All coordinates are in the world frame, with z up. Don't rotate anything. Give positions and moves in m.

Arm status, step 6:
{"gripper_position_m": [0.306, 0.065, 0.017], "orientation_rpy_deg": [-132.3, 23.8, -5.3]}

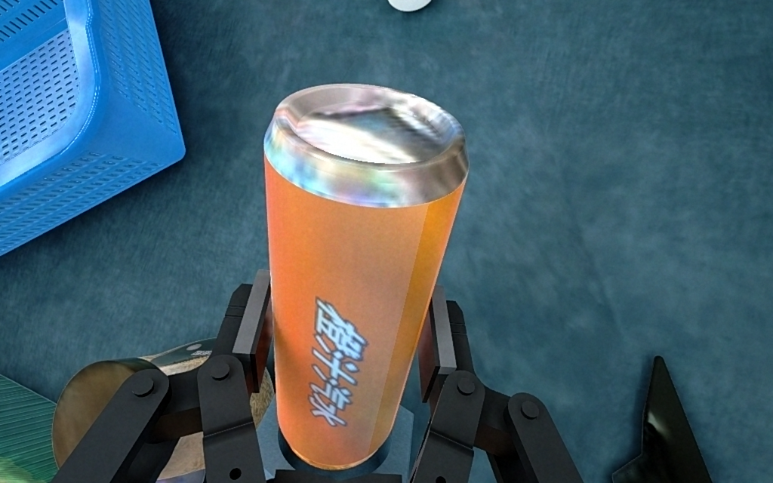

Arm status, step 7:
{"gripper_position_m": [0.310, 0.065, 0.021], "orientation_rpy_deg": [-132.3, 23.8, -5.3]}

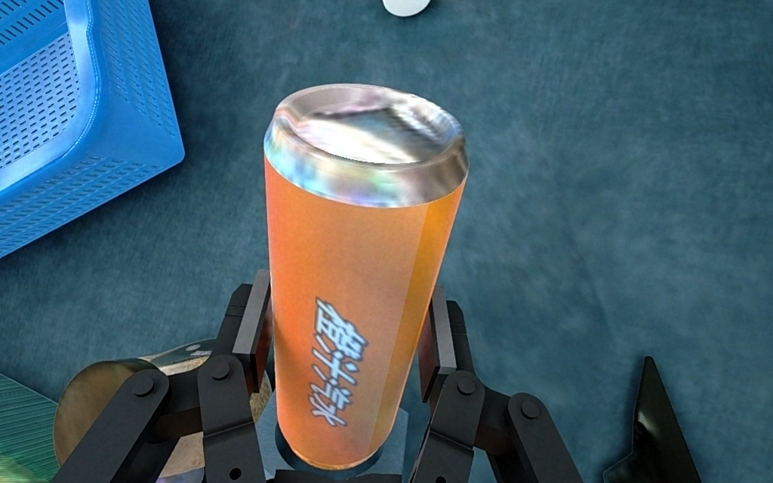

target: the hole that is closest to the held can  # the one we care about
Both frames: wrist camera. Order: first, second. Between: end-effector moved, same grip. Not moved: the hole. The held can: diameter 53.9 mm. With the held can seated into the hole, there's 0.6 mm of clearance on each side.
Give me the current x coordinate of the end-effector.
0.310 m
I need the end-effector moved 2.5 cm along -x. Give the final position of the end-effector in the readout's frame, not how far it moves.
[0.285, 0.065, 0.021]
